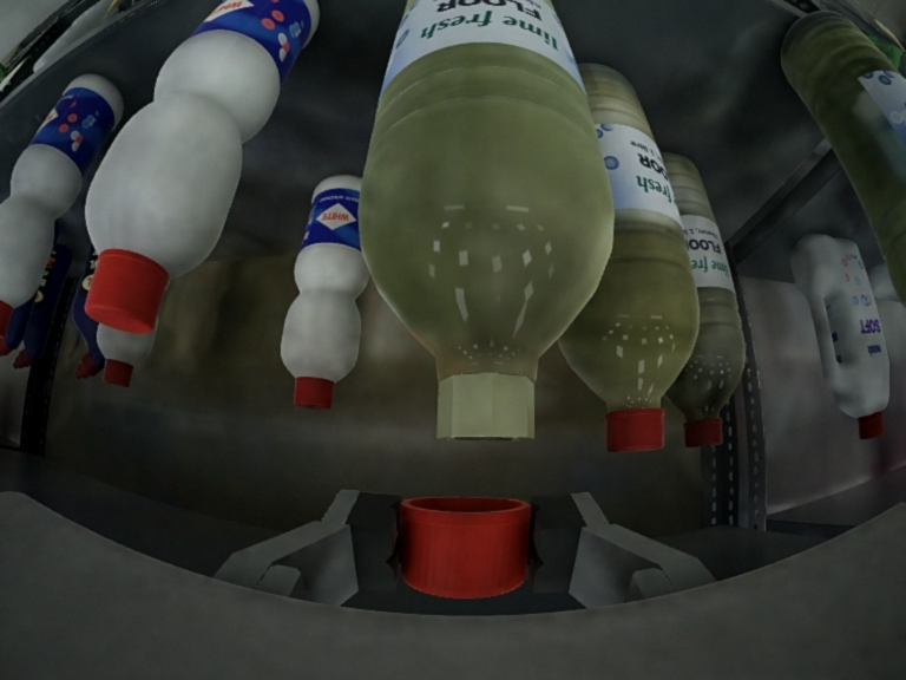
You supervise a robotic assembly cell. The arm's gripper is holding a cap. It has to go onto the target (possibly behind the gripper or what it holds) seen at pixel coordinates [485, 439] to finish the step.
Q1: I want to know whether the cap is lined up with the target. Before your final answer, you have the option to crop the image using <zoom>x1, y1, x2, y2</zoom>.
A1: <zoom>340, 360, 580, 600</zoom>
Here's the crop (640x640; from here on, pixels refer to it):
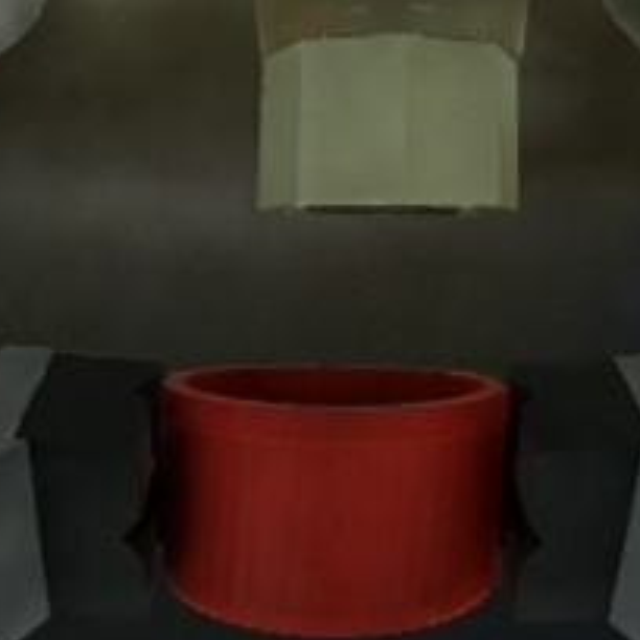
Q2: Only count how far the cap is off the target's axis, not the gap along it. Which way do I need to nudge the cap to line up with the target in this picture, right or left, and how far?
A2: Right, 5 mm
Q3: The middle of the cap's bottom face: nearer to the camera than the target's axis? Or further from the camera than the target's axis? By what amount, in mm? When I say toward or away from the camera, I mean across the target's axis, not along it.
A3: Hard to tell from this view: somewhere between 15 mm nearer and 7 mm further. A closer look or another angle would help.
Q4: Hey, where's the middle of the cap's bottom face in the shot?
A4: (334, 383)
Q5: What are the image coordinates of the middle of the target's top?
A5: (387, 211)
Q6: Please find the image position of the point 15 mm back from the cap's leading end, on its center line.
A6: (330, 545)
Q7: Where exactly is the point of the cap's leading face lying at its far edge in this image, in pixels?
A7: (338, 364)
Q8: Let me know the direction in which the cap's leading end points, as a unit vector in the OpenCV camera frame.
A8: [0.02, -0.96, 0.29]
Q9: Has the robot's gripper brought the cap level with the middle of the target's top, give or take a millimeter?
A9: No
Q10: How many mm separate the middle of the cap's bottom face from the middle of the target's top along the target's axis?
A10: 16 mm
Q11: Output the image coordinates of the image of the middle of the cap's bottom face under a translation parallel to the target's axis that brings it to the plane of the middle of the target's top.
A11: (338, 204)
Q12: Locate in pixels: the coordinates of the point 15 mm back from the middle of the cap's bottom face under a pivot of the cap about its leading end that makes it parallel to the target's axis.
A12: (329, 546)
